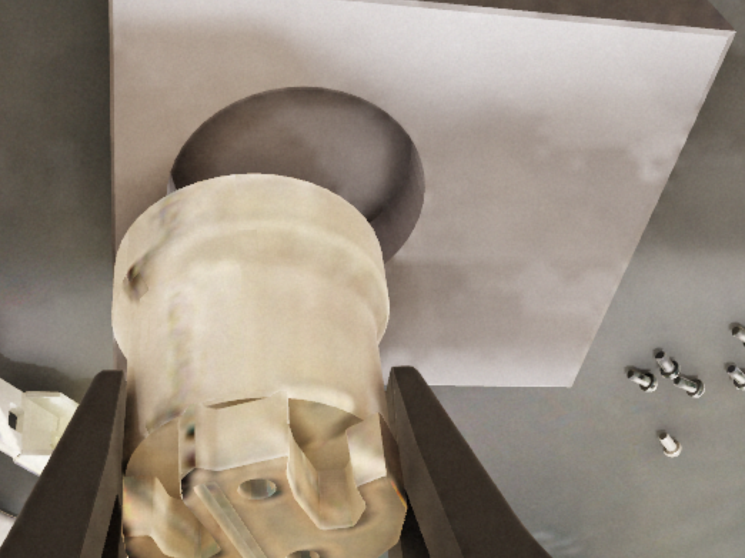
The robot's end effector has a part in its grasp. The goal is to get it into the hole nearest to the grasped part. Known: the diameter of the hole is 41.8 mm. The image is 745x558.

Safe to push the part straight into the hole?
No. Tilt the part's back end 4° toward the camera, pivoting on its leading end. Shift the part 8.4 mm right and 4.5 mm toward the camera. Then push it straight in.
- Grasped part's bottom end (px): x=250, y=272
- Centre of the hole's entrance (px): x=297, y=201
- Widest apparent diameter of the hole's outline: 259 px
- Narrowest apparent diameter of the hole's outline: 209 px
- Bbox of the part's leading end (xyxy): [115, 169, 381, 356]
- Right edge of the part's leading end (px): x=384, y=261
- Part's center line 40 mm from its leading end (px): x=261, y=504
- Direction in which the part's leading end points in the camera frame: [-0.11, -0.72, 0.69]
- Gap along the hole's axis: 10.8 mm
